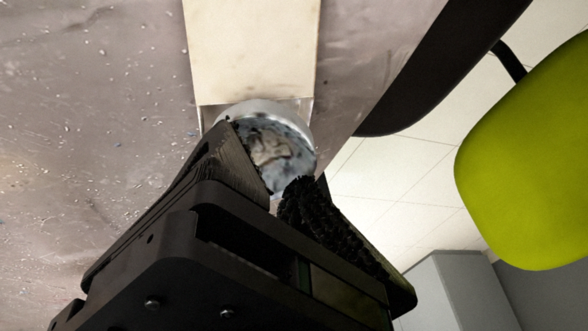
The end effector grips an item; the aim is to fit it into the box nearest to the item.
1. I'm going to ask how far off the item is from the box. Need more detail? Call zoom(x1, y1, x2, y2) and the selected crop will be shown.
zoom(170, 30, 390, 250)
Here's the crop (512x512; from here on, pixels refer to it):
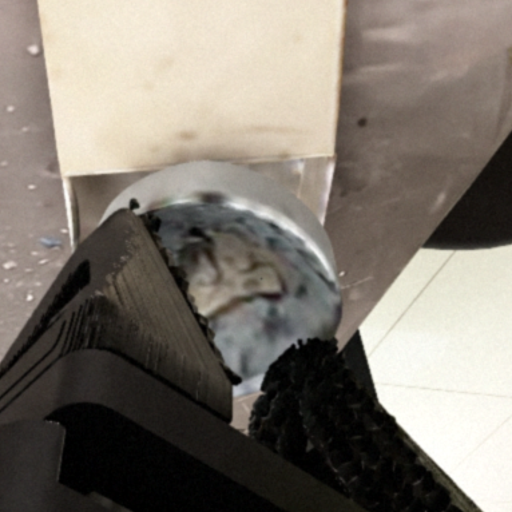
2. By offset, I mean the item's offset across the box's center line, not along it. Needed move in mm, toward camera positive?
-8 mm
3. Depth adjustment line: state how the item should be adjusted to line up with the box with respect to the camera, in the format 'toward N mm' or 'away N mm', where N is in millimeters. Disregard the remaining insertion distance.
away 8 mm
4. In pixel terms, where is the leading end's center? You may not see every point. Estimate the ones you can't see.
(219, 260)
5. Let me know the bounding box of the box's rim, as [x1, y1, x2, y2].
[68, 156, 328, 332]
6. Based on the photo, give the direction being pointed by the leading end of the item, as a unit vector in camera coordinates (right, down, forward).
[0.04, -0.71, 0.71]
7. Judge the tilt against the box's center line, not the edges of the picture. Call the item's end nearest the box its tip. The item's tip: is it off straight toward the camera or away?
Away, by 11°.
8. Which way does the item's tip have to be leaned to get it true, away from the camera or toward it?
Toward
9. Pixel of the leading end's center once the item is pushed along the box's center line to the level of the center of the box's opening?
(212, 222)
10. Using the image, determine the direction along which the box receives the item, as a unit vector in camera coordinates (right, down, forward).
[-0.18, -0.81, 0.56]
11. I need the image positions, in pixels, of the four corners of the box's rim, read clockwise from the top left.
(68, 174), (328, 156), (302, 311), (86, 332)
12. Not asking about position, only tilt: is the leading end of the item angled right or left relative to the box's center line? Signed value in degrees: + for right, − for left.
12
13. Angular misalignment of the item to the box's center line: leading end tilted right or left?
right
